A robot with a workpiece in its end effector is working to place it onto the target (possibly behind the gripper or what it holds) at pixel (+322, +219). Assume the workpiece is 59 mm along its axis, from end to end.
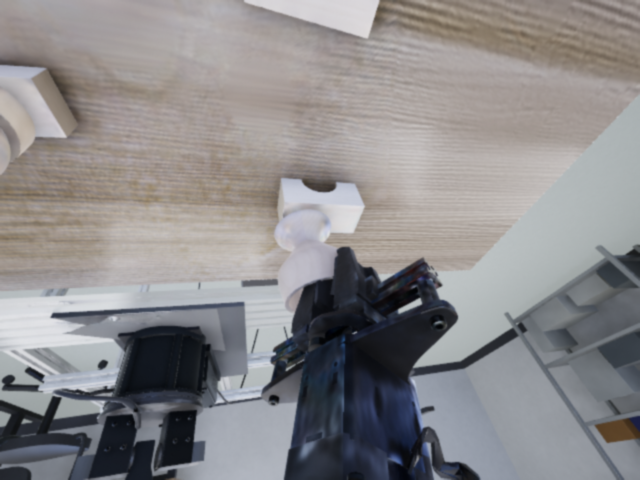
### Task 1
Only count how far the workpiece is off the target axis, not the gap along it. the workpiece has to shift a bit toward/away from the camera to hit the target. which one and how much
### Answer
toward, 2.3 mm
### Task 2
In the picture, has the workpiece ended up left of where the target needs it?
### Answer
Yes
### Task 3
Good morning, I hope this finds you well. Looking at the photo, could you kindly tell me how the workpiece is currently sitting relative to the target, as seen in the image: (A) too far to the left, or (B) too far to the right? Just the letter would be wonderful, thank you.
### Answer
A
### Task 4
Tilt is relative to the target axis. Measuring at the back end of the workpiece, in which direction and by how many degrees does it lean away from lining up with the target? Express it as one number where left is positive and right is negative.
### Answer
-4°
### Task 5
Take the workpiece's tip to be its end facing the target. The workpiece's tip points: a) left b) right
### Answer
a
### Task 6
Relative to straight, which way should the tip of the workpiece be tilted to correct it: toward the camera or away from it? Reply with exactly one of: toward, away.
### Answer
away
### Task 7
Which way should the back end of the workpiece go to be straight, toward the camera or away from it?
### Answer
Toward the camera, by 3°.
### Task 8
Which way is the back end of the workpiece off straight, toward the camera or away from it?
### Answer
Away from the camera, by 3°.
